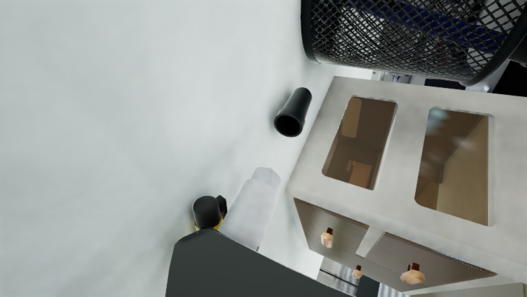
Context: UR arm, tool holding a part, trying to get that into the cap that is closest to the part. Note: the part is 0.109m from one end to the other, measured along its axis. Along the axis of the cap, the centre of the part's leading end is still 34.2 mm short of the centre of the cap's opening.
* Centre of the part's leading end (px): (271, 168)
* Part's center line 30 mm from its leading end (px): (242, 231)
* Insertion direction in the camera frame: [0.37, -0.68, 0.64]
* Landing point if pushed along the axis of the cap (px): (293, 121)
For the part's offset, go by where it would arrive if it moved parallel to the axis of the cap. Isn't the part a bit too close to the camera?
Yes
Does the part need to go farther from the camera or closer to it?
Farther from the camera, by 4 mm.
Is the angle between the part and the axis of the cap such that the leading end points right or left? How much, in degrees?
Left, 1 degree
